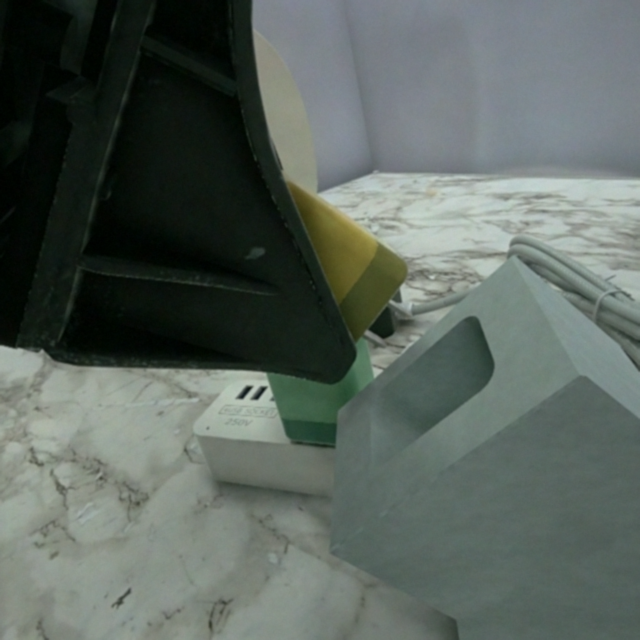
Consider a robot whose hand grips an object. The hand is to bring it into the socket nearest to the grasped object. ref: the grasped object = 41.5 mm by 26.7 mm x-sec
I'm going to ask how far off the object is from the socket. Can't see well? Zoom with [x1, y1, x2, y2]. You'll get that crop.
[180, 190, 530, 540]
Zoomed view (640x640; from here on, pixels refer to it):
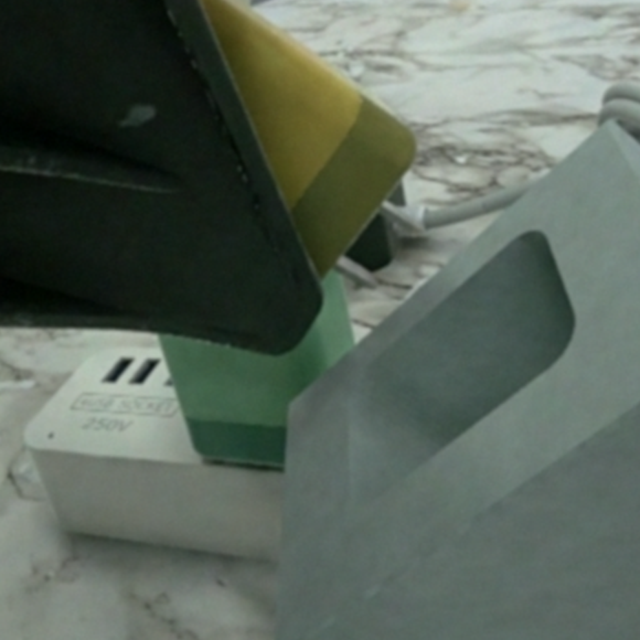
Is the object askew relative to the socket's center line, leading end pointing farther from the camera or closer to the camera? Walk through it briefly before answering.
If it were straight, the object would be seen about 66° from end-on
It's seen about 55° from end-on
Its back end leans 66 - 55 = 11° closer to the camera, so its leading end points farther from the camera
=> farther
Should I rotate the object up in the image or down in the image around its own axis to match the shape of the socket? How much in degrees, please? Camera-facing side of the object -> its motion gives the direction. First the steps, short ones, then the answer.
Across its leading end, its midline runs from (371,286) to (419,225)
Matched to the socket, that would run from (368,280) to (423,230)
So it's rolled about 14° up in the image
=> down, 14°
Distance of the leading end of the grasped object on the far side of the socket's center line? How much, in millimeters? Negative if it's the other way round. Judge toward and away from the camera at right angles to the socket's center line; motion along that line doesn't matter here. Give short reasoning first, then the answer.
Leading end at (395,256), socket at (446,365)
Gap along the axis ≈ 4.9 mm
Pushed straight in, it lands at (415,270)
Its miss has a component of 79.6 px farther from the camera
Scale that way ≈ 2.87 px/mm
Offset = 79.6 / 2.87 = 27.7 mm
=> +27.7
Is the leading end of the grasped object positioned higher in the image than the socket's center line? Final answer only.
yes
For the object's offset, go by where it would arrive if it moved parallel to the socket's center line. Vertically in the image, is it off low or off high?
High
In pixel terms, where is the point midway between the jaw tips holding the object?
(302,223)
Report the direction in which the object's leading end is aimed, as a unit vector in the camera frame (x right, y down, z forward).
[0.78, 0.43, 0.45]
